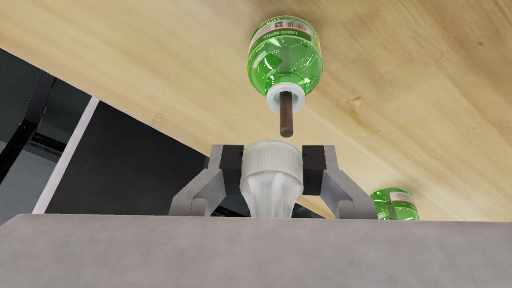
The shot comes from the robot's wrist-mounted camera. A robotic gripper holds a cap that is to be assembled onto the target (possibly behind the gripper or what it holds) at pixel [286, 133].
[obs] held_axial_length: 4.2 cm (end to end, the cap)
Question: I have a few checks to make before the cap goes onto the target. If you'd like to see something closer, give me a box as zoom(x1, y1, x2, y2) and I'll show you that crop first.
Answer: zoom(200, 120, 340, 260)
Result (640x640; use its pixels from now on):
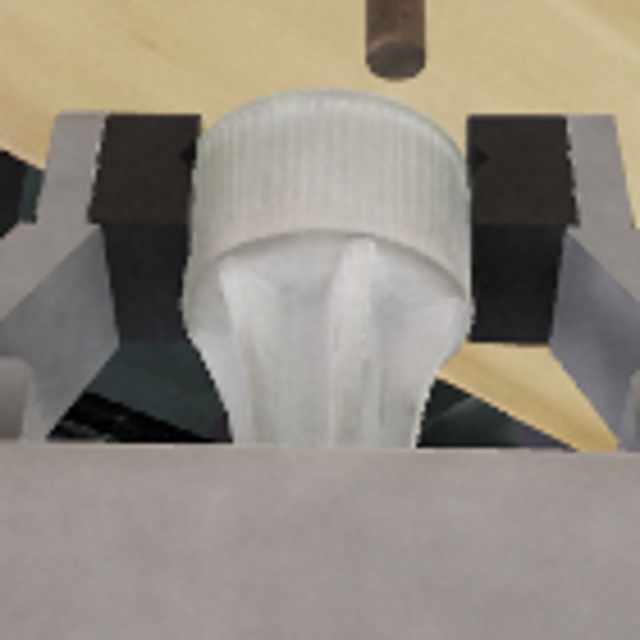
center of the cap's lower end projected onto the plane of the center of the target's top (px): [329, 51]
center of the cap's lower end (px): [327, 179]
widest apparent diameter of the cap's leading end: 282 px
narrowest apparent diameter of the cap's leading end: 179 px
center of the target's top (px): [396, 62]
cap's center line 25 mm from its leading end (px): [324, 390]
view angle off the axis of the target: 47.1°
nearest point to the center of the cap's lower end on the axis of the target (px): [399, 190]
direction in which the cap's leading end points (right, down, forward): [0.04, -0.75, 0.67]
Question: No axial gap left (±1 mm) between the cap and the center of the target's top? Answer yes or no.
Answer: no
